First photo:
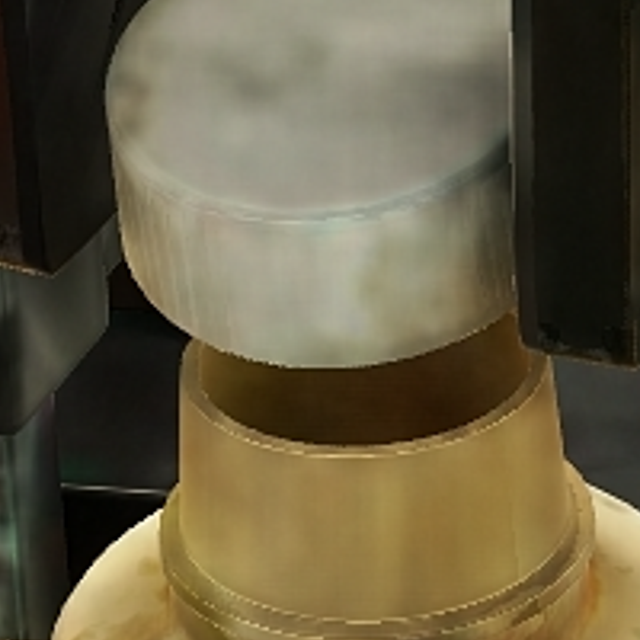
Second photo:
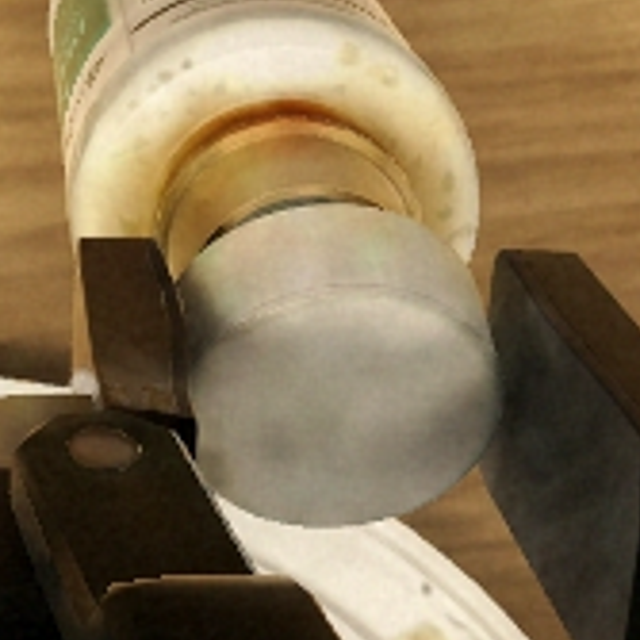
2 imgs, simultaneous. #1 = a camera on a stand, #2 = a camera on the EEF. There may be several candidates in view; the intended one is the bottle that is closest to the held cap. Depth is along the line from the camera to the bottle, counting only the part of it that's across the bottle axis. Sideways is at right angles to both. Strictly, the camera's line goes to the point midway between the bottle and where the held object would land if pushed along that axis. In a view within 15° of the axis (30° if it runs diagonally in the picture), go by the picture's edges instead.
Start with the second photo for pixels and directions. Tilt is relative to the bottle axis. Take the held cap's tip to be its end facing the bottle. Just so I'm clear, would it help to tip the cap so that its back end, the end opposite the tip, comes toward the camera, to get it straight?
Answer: Yes
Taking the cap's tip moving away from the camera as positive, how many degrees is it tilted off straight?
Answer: -15°
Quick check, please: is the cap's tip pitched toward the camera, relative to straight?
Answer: Yes
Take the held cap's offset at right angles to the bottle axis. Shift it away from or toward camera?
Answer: Away
